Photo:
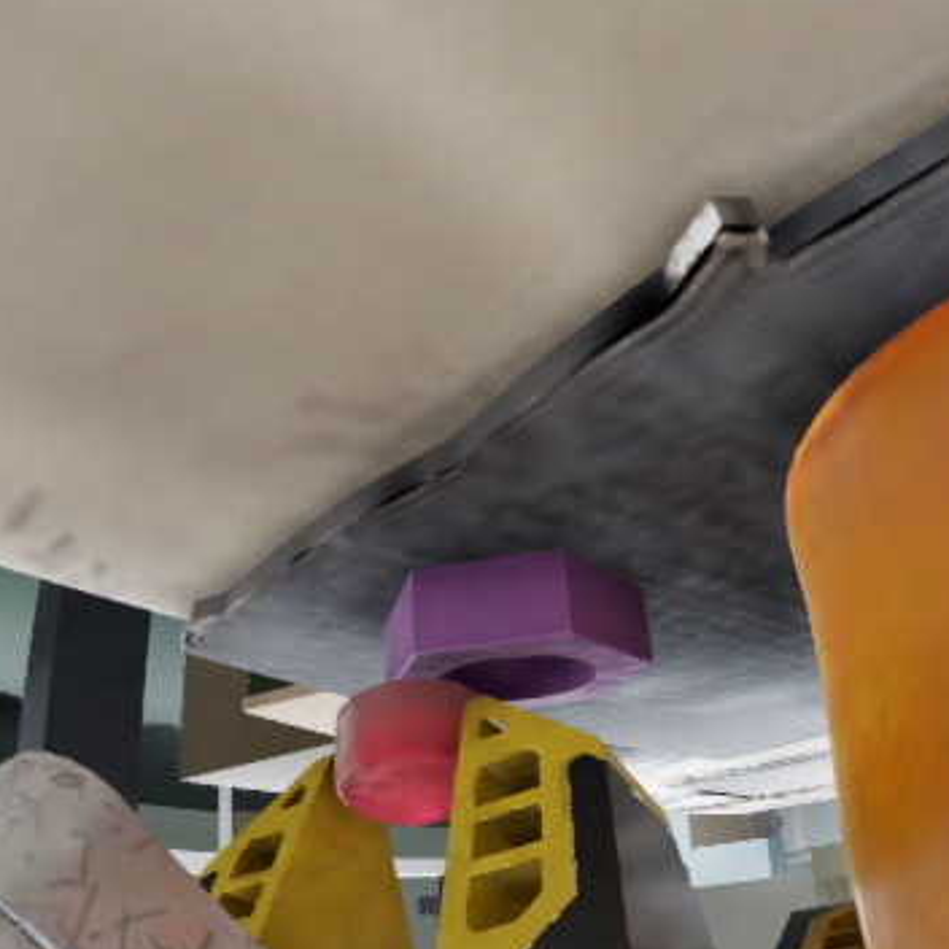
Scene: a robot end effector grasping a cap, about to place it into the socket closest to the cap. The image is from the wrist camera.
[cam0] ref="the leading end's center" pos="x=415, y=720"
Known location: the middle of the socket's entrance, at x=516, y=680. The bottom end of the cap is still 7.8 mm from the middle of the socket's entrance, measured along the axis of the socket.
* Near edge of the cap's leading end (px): x=406, y=674
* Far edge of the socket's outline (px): x=512, y=700
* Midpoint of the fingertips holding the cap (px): x=416, y=737
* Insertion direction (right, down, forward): [-0.05, -0.93, 0.36]
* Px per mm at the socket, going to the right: 4.8
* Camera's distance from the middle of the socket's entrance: 15.3 cm
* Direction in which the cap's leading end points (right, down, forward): [-0.08, -0.76, 0.64]
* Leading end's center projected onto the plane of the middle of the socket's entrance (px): x=413, y=683
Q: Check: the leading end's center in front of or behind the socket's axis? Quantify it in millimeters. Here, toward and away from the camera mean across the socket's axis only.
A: In front, 2.3 mm
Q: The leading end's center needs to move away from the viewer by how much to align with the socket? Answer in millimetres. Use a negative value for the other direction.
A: 2.3
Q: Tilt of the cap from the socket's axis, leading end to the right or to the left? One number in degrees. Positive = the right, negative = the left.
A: -2
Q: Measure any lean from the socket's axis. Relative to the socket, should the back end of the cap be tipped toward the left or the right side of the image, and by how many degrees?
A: Toward the left side, 2 degrees
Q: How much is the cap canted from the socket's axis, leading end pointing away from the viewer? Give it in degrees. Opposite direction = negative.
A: 19
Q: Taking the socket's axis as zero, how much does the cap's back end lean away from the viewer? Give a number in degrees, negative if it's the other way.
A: -19
